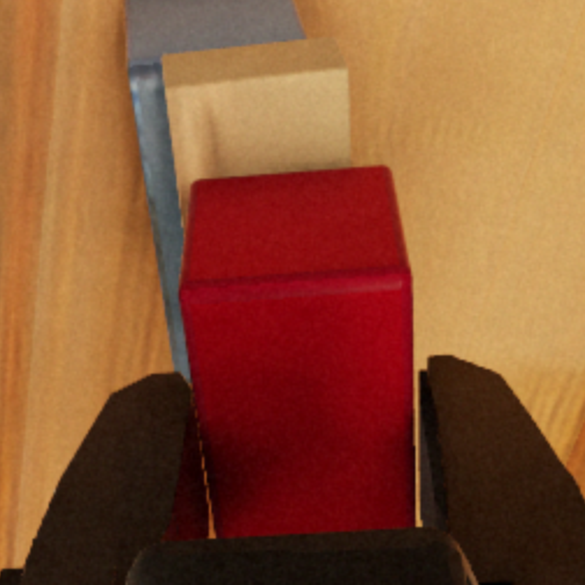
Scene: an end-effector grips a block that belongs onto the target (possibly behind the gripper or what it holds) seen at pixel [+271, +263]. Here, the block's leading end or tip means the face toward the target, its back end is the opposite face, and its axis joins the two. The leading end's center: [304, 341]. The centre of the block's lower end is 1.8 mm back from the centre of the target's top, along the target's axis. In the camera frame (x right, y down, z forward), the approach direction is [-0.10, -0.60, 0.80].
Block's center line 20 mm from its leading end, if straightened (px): [321, 420]
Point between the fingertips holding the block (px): [309, 430]
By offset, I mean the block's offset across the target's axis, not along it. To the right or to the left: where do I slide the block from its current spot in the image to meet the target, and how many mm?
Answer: To the left, 2.5 mm
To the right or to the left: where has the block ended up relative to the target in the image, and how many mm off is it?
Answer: To the right, 2.5 mm
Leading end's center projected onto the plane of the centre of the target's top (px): [302, 334]
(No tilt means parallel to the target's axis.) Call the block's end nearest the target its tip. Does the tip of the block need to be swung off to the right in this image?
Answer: No.
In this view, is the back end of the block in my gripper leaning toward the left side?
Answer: Yes
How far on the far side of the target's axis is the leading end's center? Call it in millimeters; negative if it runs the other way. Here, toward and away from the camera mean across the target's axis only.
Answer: 14.0
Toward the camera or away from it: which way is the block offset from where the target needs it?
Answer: Away
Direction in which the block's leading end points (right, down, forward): [0.00, -0.59, 0.81]
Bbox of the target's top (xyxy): [162, 67, 360, 425]
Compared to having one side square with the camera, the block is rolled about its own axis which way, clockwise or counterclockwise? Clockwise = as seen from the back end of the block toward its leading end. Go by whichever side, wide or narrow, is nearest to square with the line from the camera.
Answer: Counterclockwise
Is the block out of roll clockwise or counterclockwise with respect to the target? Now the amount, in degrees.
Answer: 1 degree counterclockwise
